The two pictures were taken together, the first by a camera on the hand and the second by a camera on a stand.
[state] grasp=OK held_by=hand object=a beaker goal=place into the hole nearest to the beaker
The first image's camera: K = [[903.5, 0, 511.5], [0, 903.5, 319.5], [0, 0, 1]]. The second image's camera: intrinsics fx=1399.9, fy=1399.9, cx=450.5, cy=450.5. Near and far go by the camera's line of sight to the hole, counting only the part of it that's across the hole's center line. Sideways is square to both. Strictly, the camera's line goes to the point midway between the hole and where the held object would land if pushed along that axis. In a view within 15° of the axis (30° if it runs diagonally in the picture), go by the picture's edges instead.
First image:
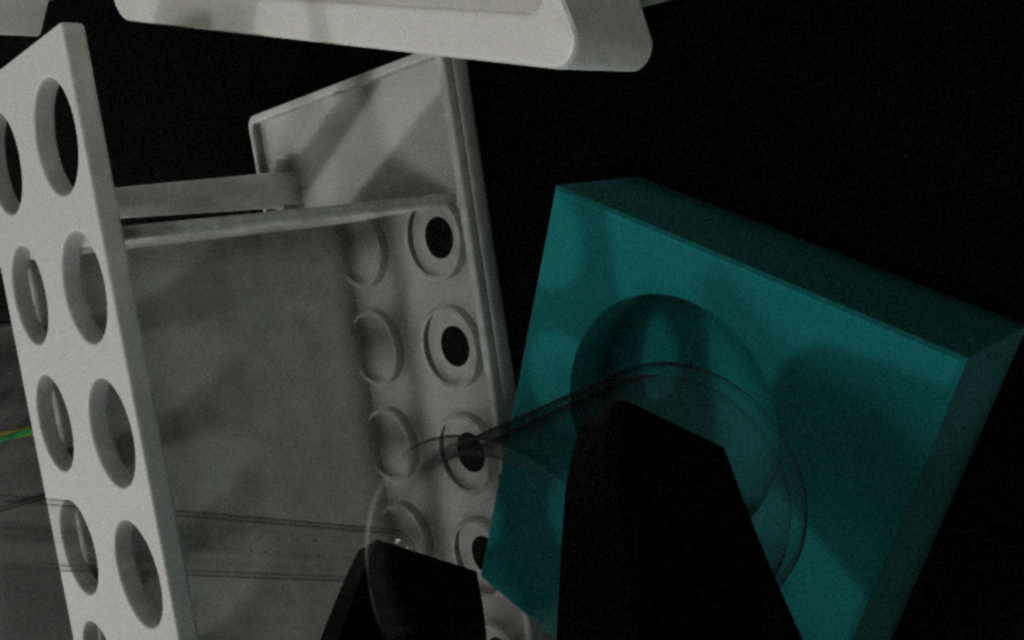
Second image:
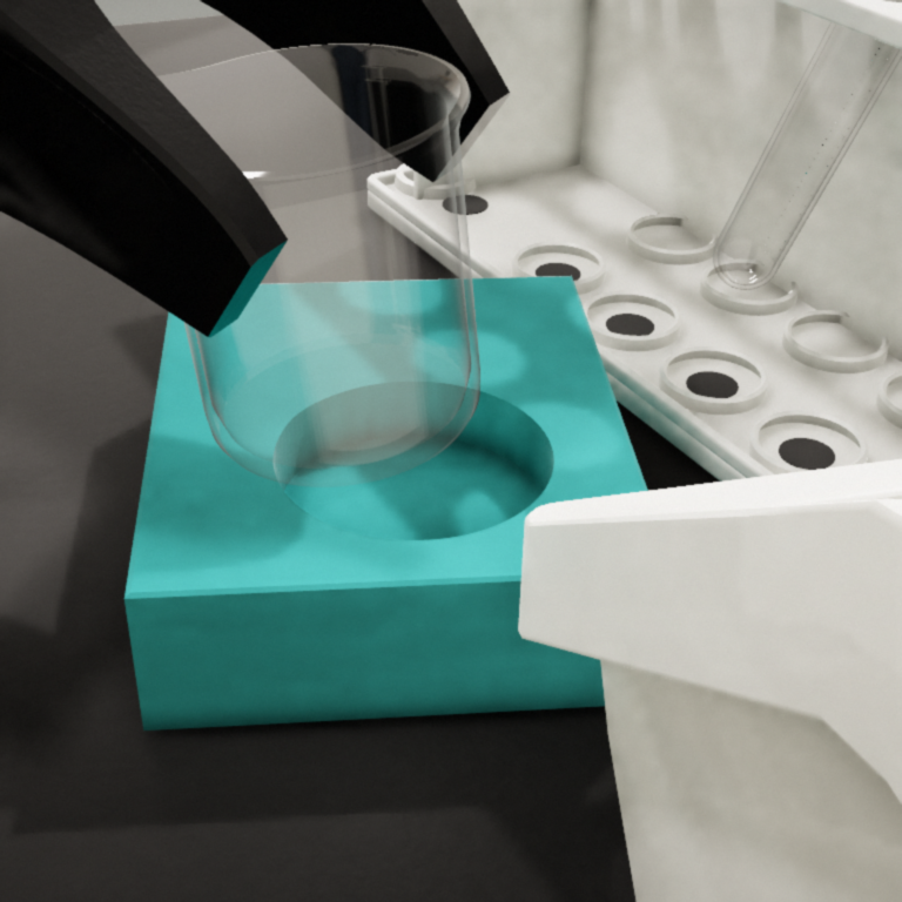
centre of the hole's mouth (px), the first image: [664, 418]
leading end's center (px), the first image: [687, 483]
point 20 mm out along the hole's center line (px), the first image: [597, 446]
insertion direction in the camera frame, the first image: [0.71, -0.17, 0.69]
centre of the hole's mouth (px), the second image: [413, 453]
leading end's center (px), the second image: [346, 410]
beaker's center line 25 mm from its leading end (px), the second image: [326, 281]
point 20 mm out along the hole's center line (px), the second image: [413, 352]
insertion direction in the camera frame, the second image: [-0.02, 0.83, 0.56]
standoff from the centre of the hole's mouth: 5.5 mm
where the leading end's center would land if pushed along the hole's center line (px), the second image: [347, 436]
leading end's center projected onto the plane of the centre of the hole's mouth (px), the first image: [704, 474]

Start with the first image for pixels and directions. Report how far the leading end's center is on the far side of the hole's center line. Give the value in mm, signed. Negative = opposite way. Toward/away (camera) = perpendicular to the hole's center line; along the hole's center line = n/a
-2.6

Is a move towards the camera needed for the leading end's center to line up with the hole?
no

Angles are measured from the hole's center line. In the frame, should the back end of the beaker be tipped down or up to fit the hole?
up

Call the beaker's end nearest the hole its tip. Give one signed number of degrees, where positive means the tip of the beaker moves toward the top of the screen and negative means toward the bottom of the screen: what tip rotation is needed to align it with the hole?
-4

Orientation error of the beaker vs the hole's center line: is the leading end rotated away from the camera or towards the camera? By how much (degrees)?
5° away

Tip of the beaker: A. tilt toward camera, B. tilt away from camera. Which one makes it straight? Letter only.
A

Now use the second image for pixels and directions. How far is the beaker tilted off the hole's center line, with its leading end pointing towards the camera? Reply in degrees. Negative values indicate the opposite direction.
-1
